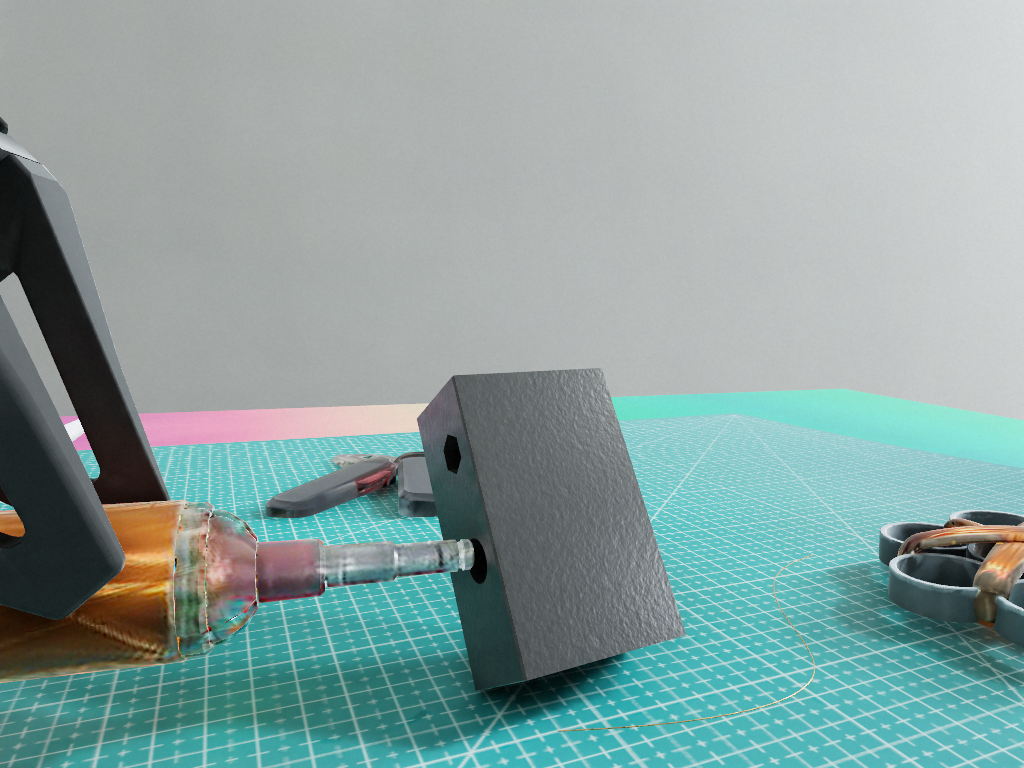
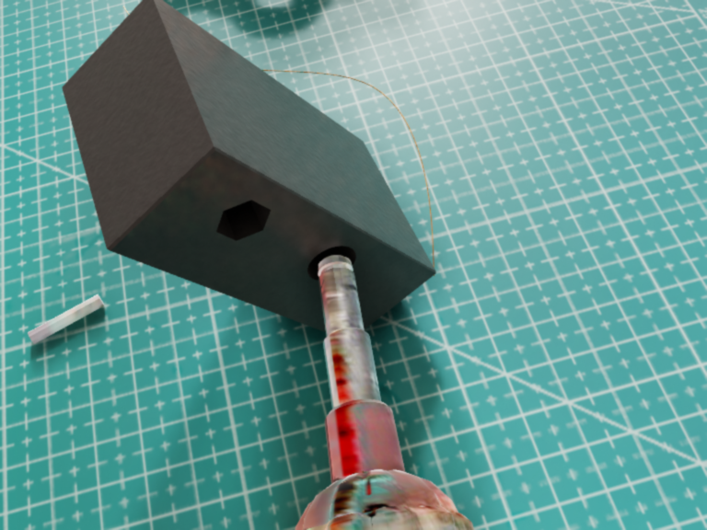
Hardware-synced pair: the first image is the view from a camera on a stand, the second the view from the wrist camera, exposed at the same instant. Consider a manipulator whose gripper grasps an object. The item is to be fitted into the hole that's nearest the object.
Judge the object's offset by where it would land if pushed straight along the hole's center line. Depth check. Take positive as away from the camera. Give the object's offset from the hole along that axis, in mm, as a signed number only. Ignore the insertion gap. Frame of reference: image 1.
-1
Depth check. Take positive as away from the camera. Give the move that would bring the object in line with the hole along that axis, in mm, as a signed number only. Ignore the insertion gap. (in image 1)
+1
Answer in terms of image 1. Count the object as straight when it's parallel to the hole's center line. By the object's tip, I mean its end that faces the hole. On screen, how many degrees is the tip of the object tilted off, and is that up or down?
5°, down
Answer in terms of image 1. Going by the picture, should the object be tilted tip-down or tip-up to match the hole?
tip-up
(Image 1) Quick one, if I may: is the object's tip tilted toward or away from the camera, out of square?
Toward
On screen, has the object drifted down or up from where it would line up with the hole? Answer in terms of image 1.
Up
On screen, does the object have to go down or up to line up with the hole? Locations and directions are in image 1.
Down
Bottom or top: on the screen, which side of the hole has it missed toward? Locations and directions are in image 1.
top
